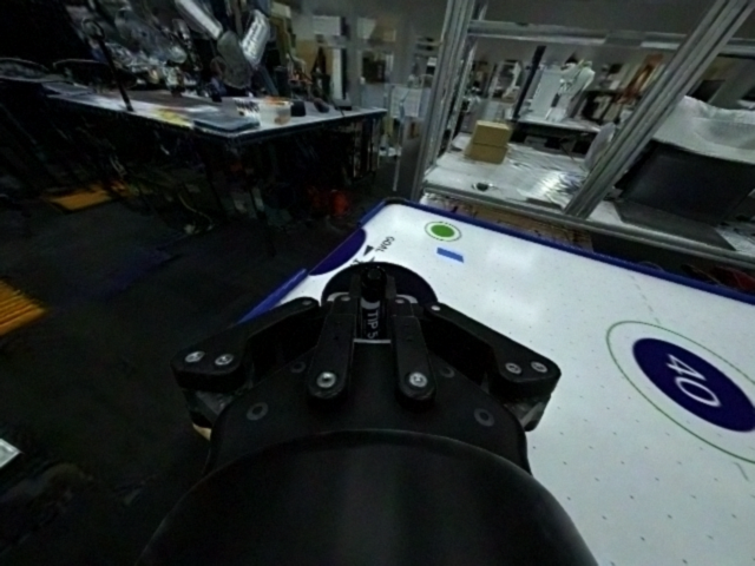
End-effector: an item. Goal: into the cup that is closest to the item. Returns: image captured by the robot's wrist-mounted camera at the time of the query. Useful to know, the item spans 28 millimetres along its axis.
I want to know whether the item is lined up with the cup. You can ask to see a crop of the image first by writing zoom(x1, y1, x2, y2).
zoom(290, 200, 510, 420)
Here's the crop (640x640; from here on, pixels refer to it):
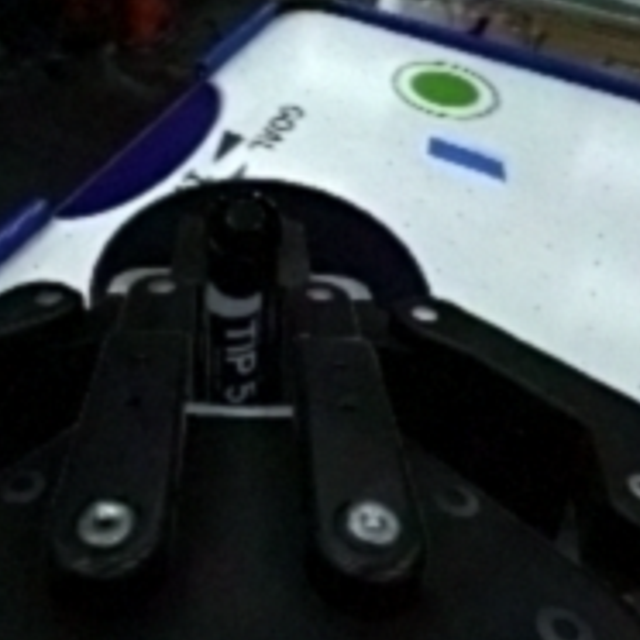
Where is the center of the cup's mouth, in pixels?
(264, 284)
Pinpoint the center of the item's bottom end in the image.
(239, 270)
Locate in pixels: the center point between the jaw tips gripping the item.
(239, 257)
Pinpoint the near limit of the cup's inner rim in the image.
(250, 433)
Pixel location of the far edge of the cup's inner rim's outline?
(274, 181)
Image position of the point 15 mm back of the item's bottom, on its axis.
(241, 243)
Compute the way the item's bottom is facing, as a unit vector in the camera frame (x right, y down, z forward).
[-0.06, 0.47, 0.88]
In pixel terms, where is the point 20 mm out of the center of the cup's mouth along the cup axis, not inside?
(271, 228)
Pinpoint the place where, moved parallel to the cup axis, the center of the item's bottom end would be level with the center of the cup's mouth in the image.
(238, 283)
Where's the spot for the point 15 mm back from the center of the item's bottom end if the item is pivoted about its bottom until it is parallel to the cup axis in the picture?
(243, 227)
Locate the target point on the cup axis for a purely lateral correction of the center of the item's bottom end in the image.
(265, 272)
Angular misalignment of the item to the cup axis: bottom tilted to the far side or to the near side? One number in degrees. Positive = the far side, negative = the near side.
+18
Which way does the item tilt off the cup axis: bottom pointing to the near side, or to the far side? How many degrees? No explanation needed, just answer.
18 degrees to the far side
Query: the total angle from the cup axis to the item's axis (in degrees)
18
